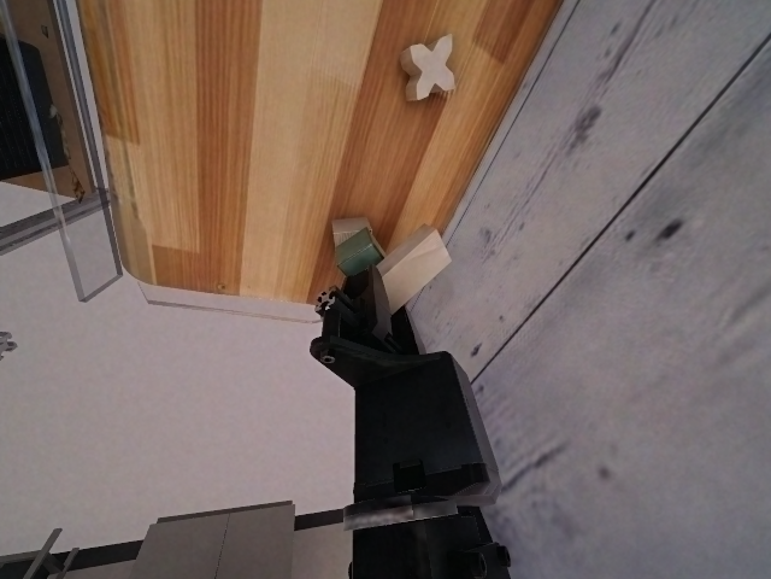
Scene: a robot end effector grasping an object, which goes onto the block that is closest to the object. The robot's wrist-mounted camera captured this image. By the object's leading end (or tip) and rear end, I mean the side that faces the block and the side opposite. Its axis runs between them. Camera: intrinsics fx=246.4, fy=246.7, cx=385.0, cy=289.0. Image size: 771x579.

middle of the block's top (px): (366, 269)
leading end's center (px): (383, 282)
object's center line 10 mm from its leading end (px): (390, 289)
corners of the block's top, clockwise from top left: (335, 266), (373, 241), (394, 271), (360, 293)
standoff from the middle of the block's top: 12.6 mm
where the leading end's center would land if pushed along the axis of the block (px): (380, 273)

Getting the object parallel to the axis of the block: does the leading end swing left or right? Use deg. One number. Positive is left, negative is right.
-16

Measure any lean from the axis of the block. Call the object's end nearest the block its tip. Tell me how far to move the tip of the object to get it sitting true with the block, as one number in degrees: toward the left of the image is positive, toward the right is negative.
-16°

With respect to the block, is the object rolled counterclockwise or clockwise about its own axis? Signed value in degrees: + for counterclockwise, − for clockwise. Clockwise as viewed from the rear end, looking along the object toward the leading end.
+1

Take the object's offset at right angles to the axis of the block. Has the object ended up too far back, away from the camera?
Yes

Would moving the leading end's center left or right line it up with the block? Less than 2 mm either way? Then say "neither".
left

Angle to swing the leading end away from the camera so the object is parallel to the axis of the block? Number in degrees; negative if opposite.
-1
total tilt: 16 degrees
